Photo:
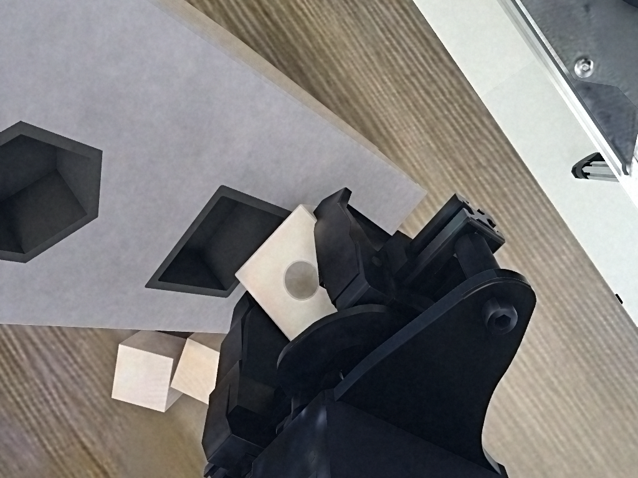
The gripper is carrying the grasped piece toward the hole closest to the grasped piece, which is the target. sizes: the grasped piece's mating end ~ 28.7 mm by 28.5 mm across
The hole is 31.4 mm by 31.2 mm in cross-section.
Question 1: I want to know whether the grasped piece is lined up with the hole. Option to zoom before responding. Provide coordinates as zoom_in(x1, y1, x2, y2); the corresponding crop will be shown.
zoom_in(120, 20, 430, 330)
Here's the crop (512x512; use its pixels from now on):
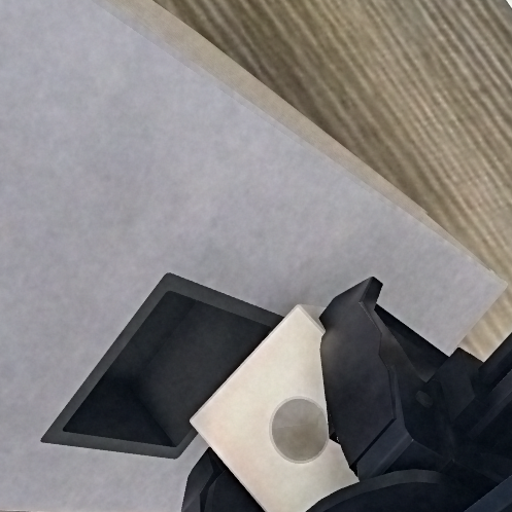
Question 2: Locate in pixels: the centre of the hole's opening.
(172, 376)
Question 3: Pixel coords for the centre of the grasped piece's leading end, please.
(279, 361)
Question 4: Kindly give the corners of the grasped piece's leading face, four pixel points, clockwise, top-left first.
(295, 299), (362, 308), (265, 413), (186, 420)
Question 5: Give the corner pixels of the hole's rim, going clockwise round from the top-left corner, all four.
(168, 289), (272, 327), (176, 447), (60, 431)
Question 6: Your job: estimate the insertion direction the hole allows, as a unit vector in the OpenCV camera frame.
[-0.61, -0.63, 0.48]
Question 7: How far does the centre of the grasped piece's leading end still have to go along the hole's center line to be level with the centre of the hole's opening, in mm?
11.7 mm
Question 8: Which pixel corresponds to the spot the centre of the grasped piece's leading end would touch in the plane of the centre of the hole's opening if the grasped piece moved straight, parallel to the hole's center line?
(242, 321)
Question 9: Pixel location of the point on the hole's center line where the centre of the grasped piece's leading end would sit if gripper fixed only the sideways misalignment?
(207, 418)
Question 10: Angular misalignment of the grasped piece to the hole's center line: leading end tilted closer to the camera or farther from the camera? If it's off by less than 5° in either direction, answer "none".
Closer
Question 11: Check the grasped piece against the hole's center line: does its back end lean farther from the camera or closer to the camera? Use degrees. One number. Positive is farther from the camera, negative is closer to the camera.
+12.1
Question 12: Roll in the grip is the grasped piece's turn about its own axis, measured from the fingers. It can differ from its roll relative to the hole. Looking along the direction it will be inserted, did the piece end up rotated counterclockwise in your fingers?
No
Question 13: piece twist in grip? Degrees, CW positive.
+8.3°
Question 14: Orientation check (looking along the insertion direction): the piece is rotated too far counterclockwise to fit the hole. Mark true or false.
True
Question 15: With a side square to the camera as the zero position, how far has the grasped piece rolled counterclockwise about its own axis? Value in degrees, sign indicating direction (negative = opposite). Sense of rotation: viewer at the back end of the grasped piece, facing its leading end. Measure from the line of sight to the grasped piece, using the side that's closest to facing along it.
+19.7
